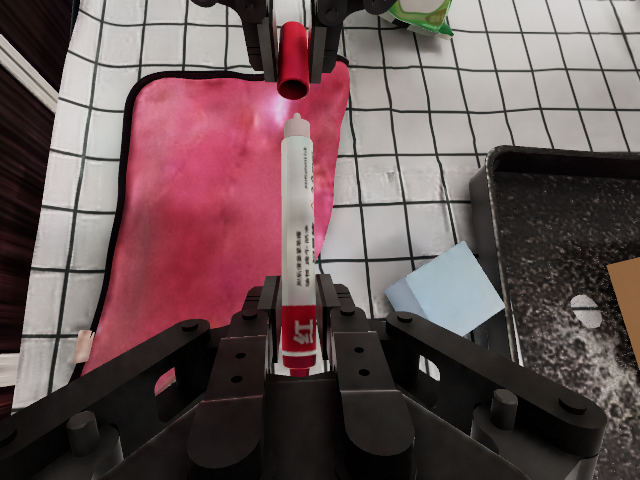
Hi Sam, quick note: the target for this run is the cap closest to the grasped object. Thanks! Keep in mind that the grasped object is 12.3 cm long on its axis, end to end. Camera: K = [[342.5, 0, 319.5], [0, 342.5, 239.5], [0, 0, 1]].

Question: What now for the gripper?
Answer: Swing the grasped object's rear end 6.2 deg closer to the camera, pivoting on its leading end. Move the grasped object 1.8 mm left. Then guide it straight in.
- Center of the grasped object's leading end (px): (296, 113)
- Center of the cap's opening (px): (293, 89)
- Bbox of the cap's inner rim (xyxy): [279, 79, 307, 99]
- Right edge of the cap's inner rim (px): (307, 90)
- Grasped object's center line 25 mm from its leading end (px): (297, 161)
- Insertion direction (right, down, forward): [-0.02, -0.96, 0.27]
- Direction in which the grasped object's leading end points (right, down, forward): [-0.02, -0.99, 0.16]
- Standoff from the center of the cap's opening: 13.4 mm
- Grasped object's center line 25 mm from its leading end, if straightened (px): (296, 159)
